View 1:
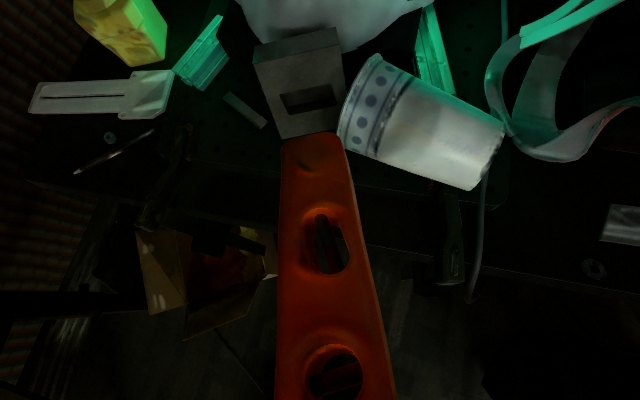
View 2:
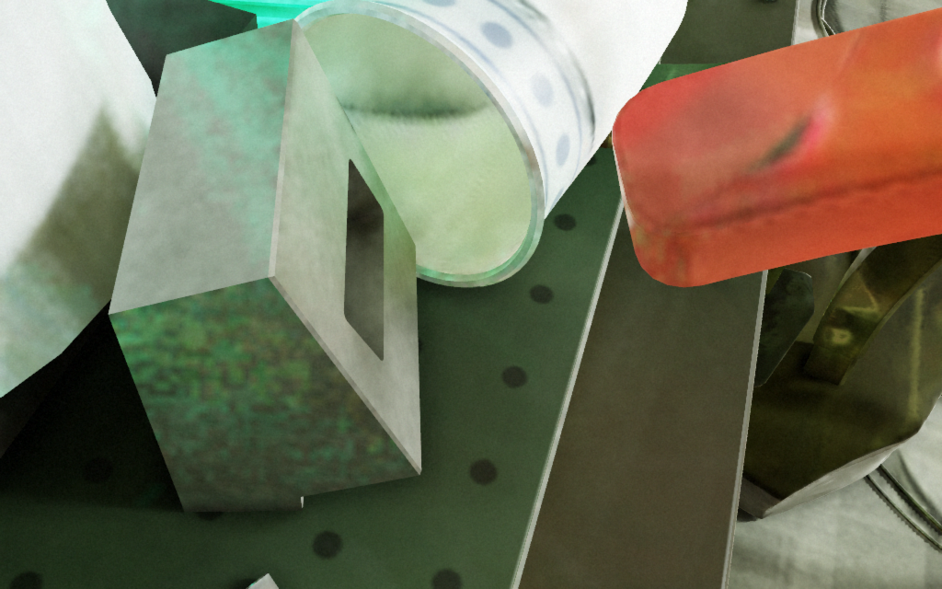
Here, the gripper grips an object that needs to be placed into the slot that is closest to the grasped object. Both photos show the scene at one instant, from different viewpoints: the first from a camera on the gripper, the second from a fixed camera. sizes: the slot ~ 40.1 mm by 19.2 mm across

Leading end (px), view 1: [313, 143]
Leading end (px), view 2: [621, 196]
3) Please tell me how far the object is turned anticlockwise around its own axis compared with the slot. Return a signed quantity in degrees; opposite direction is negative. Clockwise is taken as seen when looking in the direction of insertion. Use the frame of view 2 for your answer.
0
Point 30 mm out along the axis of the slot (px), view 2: [520, 222]
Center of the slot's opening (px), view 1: [308, 100]
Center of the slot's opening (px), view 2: [365, 258]
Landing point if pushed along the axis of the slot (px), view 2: [366, 255]
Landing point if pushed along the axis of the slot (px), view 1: [309, 100]
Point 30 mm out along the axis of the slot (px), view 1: [310, 125]
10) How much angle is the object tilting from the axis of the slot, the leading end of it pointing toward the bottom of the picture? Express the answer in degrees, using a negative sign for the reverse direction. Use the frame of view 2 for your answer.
0
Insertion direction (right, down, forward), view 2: [-0.96, 0.21, 0.19]
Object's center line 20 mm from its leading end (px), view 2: [734, 169]
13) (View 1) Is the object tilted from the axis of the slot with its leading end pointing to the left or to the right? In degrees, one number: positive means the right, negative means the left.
0
